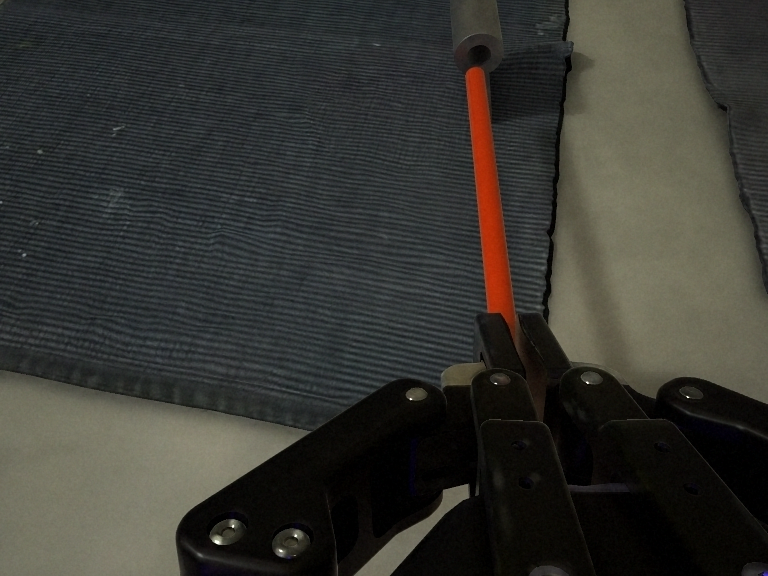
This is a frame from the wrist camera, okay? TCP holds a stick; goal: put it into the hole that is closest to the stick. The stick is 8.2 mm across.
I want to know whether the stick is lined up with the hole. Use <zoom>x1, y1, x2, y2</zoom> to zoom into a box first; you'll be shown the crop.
<zoom>410, 20, 520, 130</zoom>
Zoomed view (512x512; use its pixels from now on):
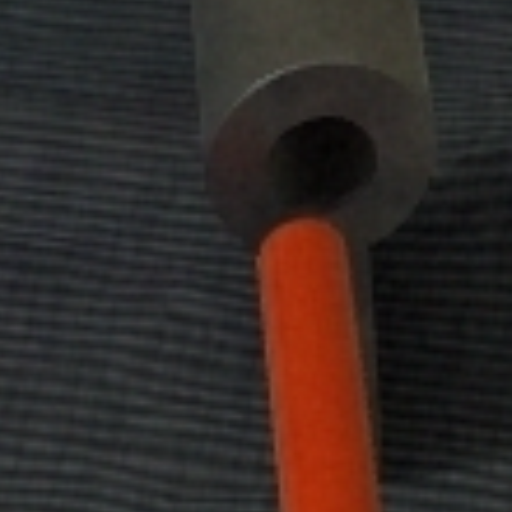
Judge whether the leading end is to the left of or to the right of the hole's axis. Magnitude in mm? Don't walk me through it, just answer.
Left, 2.6 mm
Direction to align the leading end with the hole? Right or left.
Right
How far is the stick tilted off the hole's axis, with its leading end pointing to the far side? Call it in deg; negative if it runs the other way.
3
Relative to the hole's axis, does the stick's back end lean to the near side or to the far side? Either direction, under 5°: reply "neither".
neither
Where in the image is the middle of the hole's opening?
(320, 165)
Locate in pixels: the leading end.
(302, 255)
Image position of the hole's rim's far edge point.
(325, 212)
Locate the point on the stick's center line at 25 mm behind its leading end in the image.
(321, 429)
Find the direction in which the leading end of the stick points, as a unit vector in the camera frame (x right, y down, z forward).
[0.02, -0.81, 0.59]
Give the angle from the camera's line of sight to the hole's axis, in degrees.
36°
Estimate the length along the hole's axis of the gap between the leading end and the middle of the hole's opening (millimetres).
11.6 mm
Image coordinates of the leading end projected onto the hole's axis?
(330, 245)
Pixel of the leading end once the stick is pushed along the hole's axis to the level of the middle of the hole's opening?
(293, 175)
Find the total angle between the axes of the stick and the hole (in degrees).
3°
